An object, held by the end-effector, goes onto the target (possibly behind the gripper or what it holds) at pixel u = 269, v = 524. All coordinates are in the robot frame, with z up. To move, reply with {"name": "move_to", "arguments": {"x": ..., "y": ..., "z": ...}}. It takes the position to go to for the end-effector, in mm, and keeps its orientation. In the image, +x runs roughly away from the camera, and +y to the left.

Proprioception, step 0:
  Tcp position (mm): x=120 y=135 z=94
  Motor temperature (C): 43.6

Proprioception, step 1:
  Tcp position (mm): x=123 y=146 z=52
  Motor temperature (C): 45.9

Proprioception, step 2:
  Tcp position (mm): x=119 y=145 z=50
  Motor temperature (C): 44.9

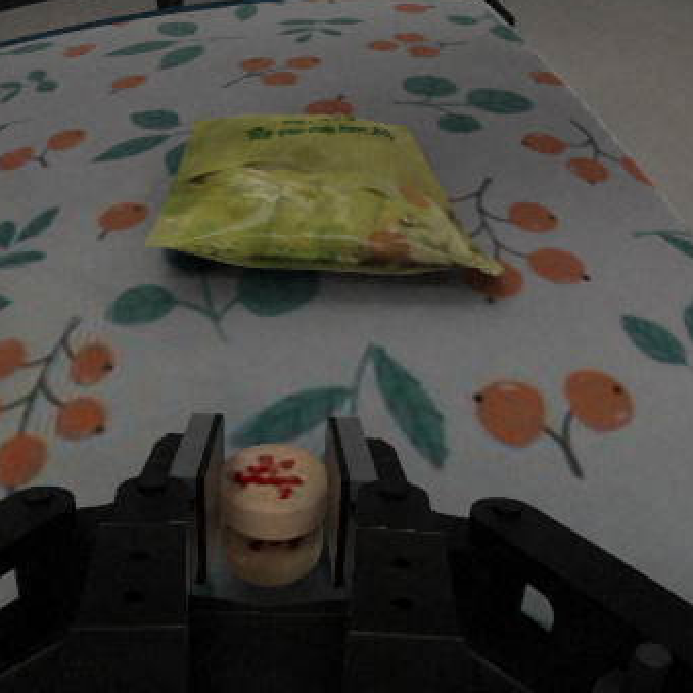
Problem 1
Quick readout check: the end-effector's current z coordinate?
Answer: 50 mm
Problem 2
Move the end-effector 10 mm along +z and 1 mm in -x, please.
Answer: {"name": "move_to", "arguments": {"x": 118, "y": 145, "z": 60}}
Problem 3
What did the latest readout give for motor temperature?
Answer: 44.9 C
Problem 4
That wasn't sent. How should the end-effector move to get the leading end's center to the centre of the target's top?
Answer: {"name": "move_to", "arguments": {"x": 121, "y": 146, "z": 40}}
